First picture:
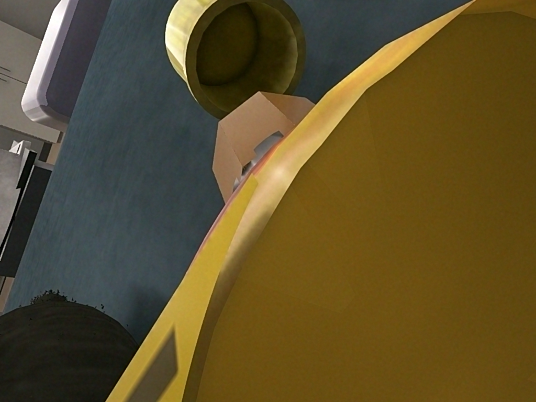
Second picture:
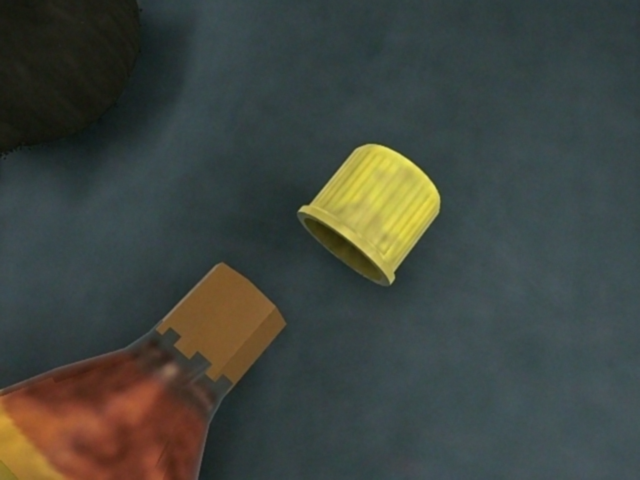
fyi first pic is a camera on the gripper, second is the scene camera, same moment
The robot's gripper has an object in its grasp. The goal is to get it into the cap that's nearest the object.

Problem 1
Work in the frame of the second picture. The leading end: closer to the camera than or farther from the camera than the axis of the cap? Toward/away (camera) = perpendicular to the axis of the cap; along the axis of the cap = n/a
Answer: farther
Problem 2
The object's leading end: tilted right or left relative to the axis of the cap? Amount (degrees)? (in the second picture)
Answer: 3° right
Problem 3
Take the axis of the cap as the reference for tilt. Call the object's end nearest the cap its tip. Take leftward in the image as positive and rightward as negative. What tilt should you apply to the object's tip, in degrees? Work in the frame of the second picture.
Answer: 3°
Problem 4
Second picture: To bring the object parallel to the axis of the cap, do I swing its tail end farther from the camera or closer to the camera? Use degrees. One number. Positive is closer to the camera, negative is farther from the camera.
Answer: -12
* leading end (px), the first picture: (271, 150)
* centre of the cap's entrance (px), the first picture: (249, 62)
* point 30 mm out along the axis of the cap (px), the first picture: (308, 102)
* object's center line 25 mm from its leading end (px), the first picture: (312, 204)
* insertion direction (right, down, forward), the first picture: [-0.43, -0.52, 0.74]
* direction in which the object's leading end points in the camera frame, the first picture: [-0.26, -0.46, 0.85]
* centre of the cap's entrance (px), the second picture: (342, 249)
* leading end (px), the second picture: (250, 293)
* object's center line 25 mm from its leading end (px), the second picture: (185, 364)
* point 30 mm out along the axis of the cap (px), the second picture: (274, 334)
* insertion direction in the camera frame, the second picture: [0.62, -0.77, 0.17]
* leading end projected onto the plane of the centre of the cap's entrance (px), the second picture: (307, 224)
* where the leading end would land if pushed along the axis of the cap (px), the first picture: (229, 109)
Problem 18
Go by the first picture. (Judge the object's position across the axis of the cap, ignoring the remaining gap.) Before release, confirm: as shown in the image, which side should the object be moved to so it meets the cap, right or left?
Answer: Right
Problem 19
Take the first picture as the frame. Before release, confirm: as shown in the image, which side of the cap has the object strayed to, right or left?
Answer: Left
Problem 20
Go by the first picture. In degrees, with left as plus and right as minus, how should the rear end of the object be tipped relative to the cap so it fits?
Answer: -10°
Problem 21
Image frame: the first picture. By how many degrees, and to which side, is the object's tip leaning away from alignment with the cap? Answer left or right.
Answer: 10 degrees, right
